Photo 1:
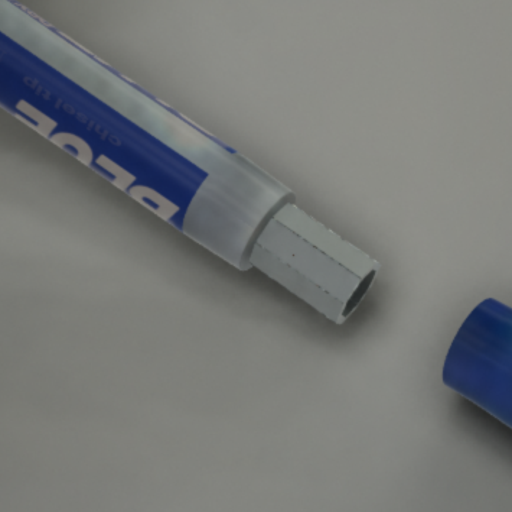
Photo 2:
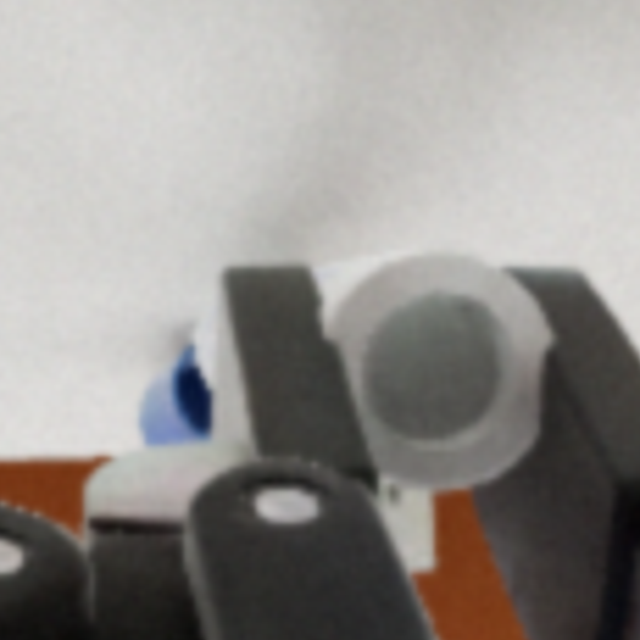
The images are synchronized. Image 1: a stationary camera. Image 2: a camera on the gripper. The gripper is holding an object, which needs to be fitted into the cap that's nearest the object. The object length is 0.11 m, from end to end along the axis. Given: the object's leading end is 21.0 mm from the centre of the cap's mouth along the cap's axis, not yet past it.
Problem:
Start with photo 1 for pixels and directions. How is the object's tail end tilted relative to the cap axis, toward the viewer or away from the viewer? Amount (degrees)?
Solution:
toward, 13°
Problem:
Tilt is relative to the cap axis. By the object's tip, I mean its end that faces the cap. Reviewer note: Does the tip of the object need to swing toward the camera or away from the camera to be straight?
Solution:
The tip needs to swing 13° toward the camera.
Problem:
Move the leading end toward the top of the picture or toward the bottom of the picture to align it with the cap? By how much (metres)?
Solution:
up, 0.0020 m
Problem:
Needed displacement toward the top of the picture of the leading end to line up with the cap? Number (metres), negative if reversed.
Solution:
0.0020
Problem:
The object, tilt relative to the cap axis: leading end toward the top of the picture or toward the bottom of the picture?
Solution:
down
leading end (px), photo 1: x=358, y=293
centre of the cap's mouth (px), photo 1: x=470, y=342
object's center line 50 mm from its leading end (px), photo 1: x=127, y=134
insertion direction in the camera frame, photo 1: [0.78, 0.41, -0.47]
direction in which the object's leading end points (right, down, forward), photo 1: [0.80, 0.54, -0.26]
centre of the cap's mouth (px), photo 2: x=229, y=387
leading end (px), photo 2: x=243, y=343
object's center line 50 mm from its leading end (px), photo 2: x=308, y=352
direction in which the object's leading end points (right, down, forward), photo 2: [-0.04, -0.03, 1.00]
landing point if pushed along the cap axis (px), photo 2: x=217, y=377
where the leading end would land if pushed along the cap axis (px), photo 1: x=464, y=353
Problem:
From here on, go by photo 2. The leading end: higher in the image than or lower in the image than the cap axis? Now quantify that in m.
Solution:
higher, 0.0014 m
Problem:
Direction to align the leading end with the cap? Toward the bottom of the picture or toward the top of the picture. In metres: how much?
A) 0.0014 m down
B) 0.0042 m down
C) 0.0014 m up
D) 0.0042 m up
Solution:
A
